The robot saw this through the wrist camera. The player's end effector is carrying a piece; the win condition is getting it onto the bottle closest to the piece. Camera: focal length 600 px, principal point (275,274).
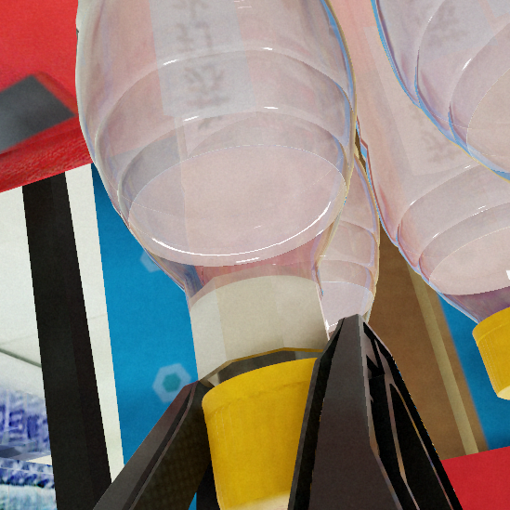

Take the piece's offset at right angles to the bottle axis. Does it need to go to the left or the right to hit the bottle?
left
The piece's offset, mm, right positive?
3.2 mm
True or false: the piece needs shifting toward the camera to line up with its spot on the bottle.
False
